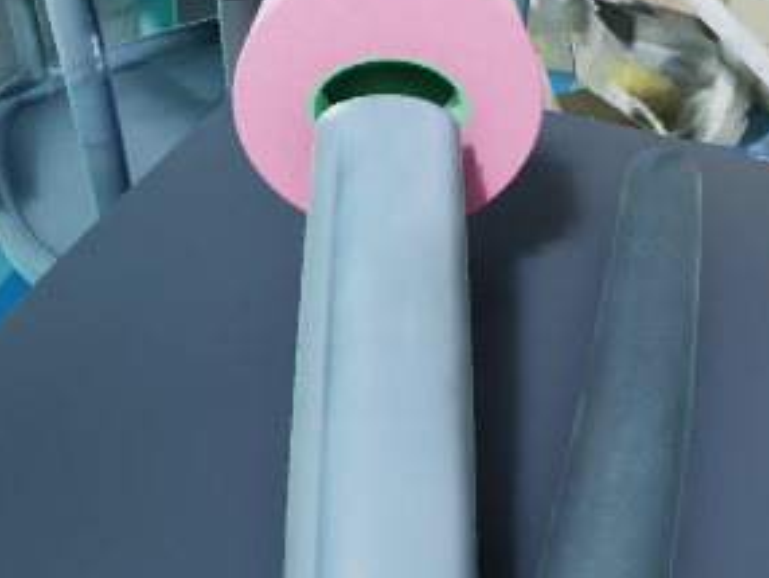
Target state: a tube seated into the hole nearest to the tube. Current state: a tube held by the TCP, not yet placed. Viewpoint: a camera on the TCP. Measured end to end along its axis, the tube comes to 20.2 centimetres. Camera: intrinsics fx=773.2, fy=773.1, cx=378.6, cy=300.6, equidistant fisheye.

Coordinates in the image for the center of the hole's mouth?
(388, 110)

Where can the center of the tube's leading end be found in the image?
(387, 130)

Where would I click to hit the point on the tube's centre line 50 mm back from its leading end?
(384, 325)

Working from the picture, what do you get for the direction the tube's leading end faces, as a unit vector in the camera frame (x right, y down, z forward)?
[0.02, -0.87, 0.49]

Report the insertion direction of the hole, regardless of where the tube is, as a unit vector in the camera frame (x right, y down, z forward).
[0.01, -0.67, 0.74]

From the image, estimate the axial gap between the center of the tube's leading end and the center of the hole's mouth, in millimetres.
6.5 mm

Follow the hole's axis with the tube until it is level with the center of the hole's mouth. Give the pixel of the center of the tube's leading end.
(387, 117)

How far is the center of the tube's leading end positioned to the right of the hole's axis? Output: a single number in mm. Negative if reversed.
-0.1

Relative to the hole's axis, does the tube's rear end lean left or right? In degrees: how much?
0°

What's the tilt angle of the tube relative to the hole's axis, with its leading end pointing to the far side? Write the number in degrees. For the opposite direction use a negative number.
-19

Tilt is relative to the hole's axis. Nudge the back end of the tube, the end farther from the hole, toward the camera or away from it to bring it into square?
Toward the camera

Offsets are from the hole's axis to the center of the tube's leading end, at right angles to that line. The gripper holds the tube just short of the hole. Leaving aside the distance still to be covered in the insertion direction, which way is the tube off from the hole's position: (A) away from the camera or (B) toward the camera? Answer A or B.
A

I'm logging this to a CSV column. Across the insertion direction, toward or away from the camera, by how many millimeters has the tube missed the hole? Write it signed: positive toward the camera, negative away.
-1.9

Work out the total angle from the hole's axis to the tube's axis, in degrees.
19°
